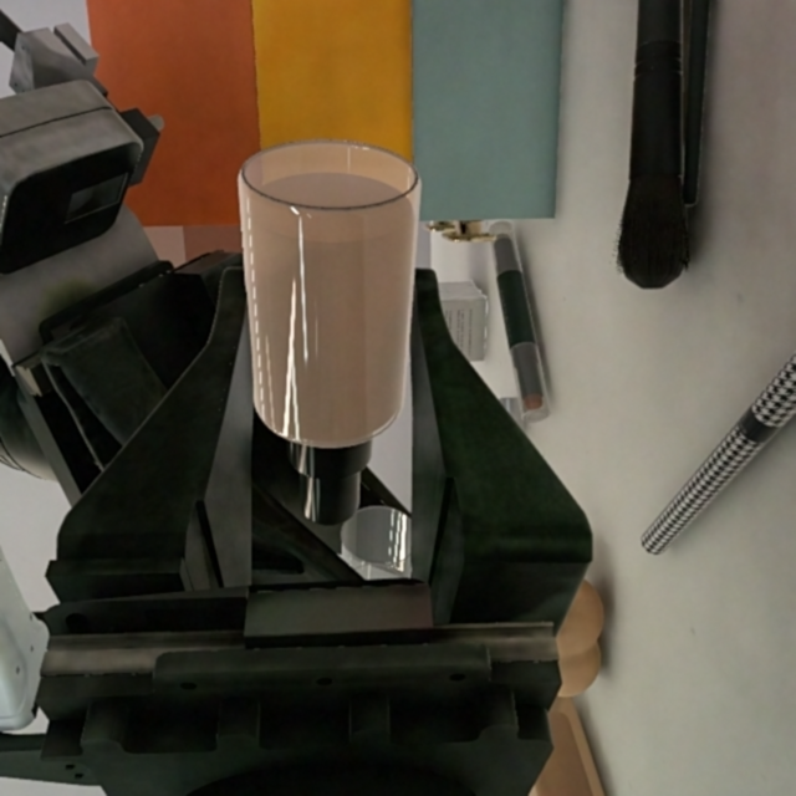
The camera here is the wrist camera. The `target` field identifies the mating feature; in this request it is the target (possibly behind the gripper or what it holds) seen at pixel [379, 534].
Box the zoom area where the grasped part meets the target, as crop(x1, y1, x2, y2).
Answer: crop(160, 310, 480, 630)
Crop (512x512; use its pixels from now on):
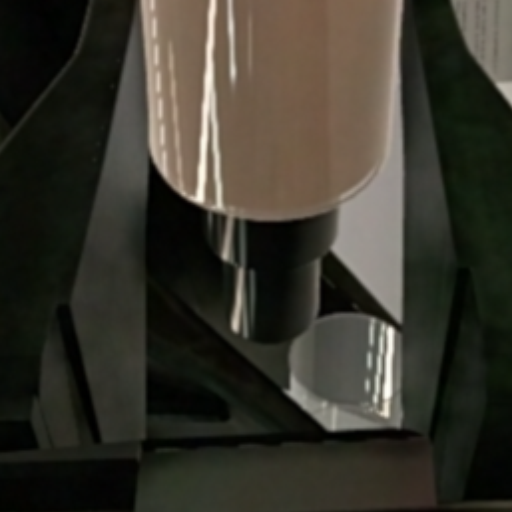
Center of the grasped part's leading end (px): (271, 314)
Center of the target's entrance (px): (351, 358)
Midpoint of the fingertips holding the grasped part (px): (276, 10)
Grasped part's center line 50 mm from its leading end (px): (271, 81)
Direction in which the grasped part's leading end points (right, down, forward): [-0.06, 0.79, 0.61]
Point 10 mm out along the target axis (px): (355, 321)
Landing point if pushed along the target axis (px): (269, 361)
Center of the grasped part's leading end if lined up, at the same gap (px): (355, 312)
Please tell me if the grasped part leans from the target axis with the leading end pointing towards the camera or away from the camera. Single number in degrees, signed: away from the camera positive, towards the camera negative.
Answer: -1
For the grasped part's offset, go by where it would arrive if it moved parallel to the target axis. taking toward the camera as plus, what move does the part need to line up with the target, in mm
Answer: -1.7 mm
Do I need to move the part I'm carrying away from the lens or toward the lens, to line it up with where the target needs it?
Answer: I need to move it away from the lens.
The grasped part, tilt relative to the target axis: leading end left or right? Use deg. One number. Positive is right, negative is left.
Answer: 1
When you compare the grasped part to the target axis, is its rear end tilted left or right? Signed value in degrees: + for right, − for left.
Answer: -1
